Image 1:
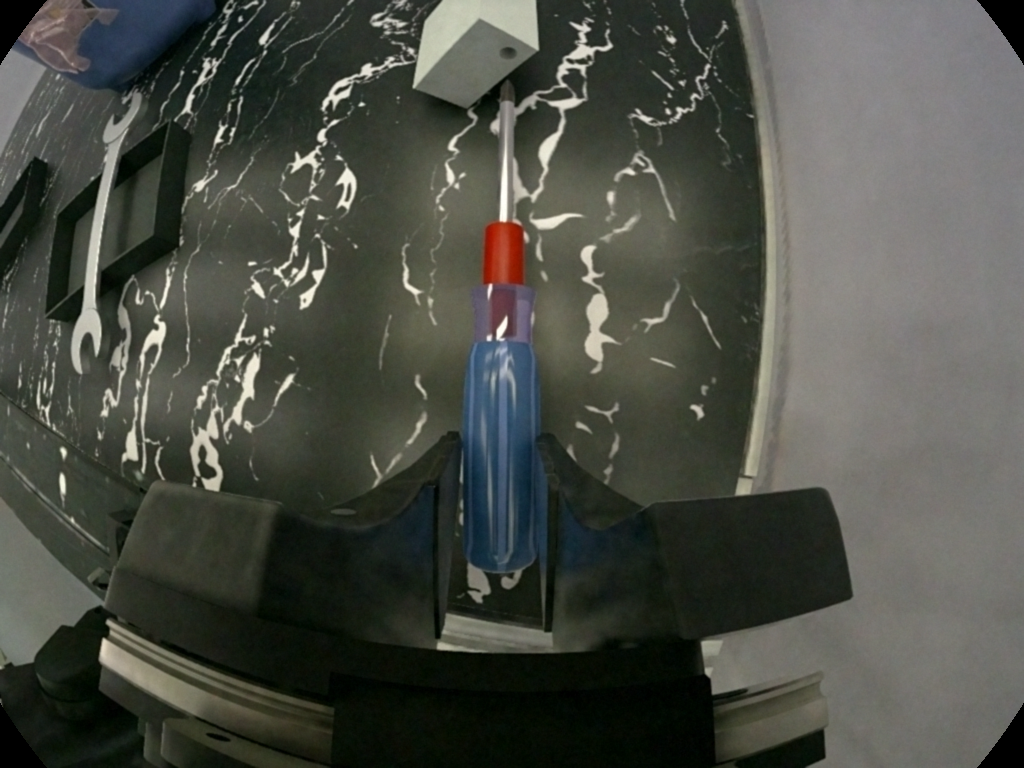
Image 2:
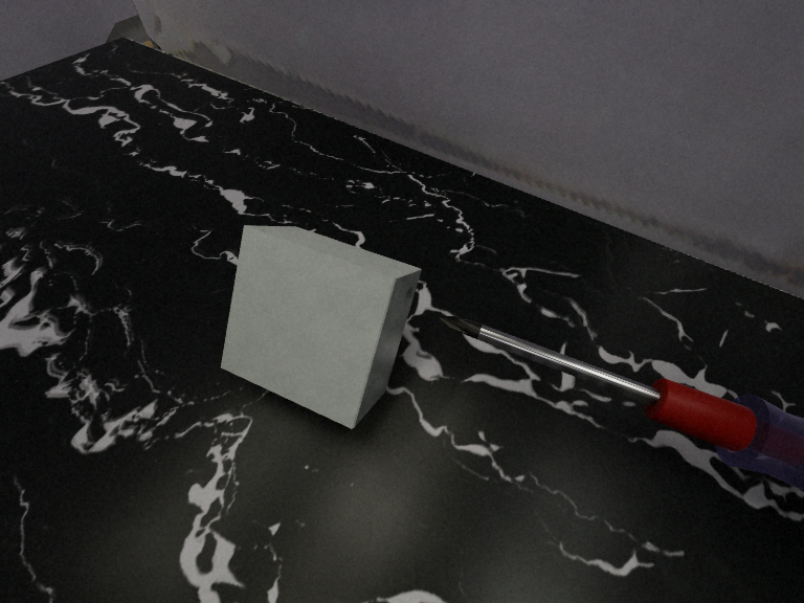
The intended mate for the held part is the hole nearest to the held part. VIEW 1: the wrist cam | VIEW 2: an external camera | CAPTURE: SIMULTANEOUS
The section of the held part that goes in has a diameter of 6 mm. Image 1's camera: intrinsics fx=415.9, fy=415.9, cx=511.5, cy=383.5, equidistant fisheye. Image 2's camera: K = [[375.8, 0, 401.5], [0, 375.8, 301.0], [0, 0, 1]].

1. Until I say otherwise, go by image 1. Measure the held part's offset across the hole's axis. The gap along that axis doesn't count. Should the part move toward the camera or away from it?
toward

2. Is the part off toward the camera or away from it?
away
